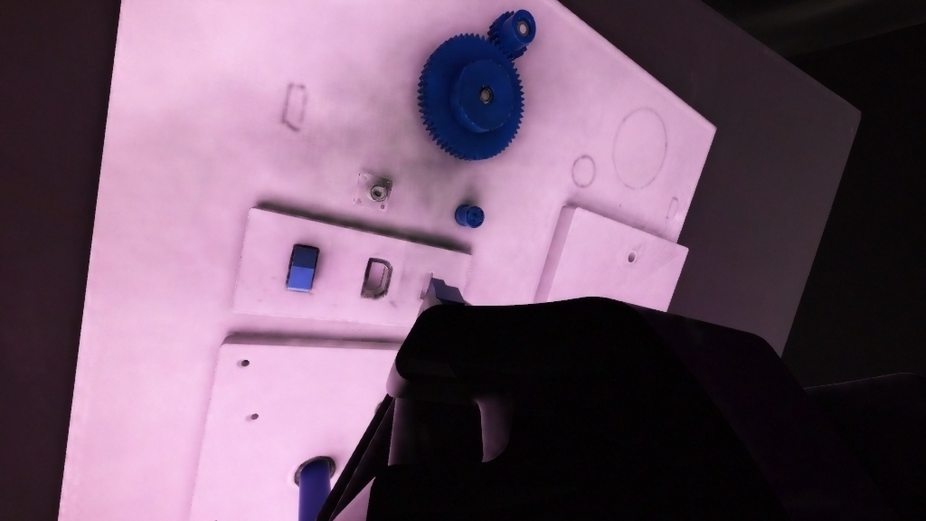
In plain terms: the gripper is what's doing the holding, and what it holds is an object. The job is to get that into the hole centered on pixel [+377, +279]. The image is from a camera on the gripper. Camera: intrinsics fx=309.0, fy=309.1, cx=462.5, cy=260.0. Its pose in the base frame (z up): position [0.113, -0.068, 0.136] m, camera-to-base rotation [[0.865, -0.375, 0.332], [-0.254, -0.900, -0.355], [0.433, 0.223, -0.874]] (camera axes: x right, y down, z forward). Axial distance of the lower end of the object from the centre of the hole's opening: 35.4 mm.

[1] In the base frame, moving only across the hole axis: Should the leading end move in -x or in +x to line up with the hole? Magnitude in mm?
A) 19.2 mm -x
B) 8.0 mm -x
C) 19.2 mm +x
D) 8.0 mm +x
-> A
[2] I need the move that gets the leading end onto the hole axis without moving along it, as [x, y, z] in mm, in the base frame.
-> [-19.2, 6.4, 0.0]
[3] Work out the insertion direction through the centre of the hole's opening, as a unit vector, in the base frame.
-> [0.00, 0.00, -1.00]
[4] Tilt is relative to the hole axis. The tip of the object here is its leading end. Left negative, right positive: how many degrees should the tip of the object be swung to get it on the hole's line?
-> -13.7°
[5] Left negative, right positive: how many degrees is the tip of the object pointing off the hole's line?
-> 13.7°
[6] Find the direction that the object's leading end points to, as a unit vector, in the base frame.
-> [0.25, 0.00, -0.97]
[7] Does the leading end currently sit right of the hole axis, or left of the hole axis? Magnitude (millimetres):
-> Right, 20.2 mm
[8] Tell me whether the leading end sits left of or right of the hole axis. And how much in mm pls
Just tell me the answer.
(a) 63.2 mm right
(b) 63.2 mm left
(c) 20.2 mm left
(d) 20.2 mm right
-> d
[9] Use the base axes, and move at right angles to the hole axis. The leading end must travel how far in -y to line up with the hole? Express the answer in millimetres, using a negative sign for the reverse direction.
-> -6.4
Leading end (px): (435,296)
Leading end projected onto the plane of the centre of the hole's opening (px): (413,276)
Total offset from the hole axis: 20.2 mm
